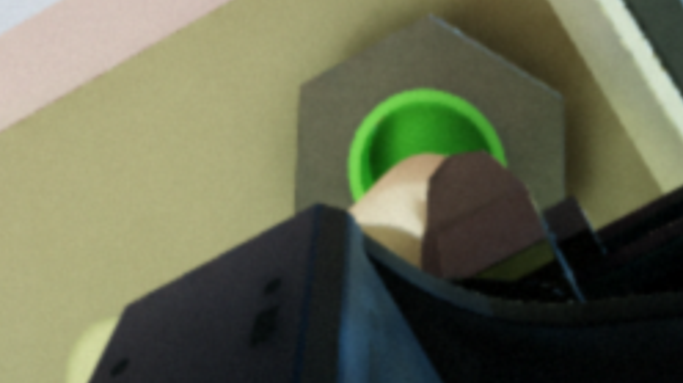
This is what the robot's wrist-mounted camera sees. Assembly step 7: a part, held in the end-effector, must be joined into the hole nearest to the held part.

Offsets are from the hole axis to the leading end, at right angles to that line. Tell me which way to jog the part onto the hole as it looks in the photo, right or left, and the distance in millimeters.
Left, 1.2 millimeters
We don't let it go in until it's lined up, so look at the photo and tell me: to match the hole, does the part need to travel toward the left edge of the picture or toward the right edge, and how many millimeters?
Toward the left edge, 1.2 mm
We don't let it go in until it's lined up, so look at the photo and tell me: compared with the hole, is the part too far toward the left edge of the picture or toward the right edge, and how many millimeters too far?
Toward the right edge, 1.2 mm
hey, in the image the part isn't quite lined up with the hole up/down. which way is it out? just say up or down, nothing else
down
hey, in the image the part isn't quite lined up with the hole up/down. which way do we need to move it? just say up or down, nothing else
up
